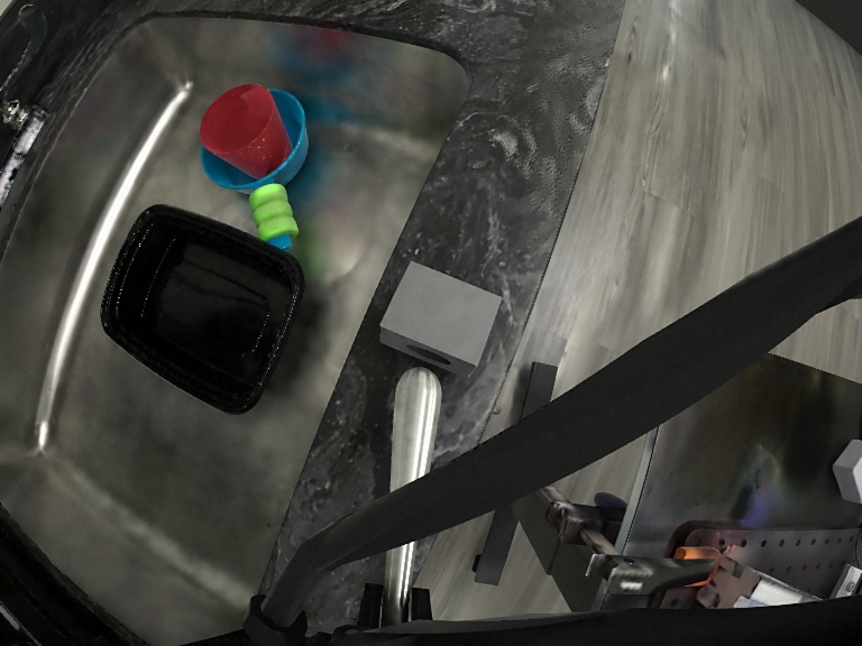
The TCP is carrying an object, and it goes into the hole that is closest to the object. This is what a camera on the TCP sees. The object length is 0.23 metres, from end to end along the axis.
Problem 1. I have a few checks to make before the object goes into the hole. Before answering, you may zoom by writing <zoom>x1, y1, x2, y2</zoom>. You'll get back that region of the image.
<zoom>300, 310, 510, 520</zoom>
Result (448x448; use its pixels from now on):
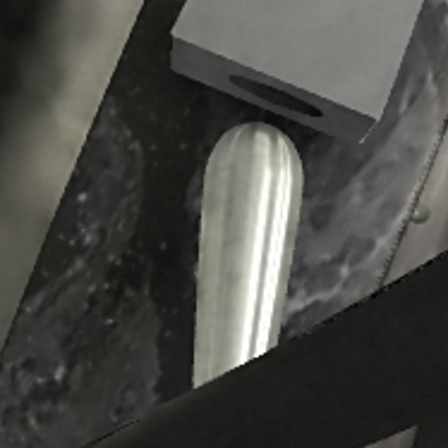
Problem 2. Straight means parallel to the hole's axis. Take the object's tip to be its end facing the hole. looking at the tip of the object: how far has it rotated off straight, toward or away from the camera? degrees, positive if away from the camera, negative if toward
+10°
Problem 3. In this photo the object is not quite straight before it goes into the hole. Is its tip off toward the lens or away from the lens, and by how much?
Away from the lens, 10°
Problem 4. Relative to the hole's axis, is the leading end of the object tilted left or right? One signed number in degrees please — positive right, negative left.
-15
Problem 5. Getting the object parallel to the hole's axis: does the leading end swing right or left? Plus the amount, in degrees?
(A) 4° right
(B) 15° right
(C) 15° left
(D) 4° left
B
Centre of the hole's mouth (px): [275, 96]
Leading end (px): [260, 122]
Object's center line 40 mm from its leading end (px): [240, 305]
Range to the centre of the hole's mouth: 19.4 cm
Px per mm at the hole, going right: 4.6
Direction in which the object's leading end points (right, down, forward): [0.09, -0.85, 0.52]
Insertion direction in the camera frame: [0.36, -0.85, 0.38]
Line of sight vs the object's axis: 65°
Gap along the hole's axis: 7.5 mm
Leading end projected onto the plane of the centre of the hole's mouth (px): [273, 92]
